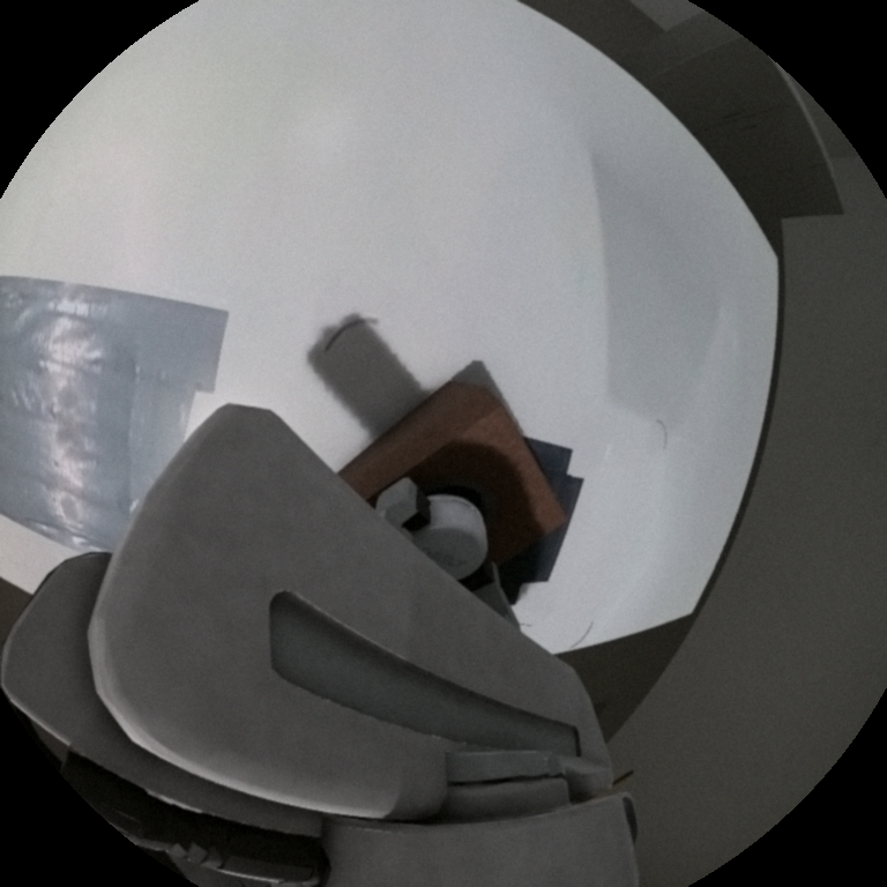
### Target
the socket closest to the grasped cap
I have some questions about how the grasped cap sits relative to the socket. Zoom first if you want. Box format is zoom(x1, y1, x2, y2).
zoom(320, 370, 530, 580)
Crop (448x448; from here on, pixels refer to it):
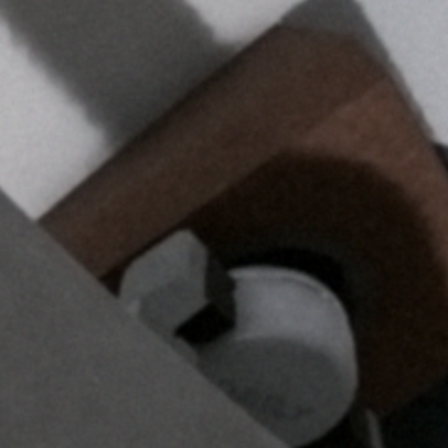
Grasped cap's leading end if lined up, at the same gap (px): (283, 361)
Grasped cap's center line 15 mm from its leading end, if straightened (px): (275, 387)
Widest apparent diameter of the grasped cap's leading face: 181 px
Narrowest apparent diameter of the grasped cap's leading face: 136 px

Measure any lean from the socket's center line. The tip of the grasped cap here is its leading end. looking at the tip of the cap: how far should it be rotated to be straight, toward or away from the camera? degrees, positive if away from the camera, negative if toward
-6°

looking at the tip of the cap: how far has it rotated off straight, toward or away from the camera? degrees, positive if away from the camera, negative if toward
+6°
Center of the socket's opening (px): (268, 322)
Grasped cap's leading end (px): (257, 339)

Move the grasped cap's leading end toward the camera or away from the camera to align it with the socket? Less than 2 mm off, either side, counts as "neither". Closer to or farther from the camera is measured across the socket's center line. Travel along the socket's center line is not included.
Away

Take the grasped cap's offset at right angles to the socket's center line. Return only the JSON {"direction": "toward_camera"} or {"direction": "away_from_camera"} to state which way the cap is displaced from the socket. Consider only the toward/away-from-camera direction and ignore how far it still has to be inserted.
{"direction": "toward_camera"}
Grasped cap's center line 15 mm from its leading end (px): (263, 385)
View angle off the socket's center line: 45°

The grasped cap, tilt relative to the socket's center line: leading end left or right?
Right

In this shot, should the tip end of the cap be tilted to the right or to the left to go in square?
It should be tilted to the left.
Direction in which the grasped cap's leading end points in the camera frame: [-0.08, -0.45, 0.89]
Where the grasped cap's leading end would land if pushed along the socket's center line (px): (244, 300)
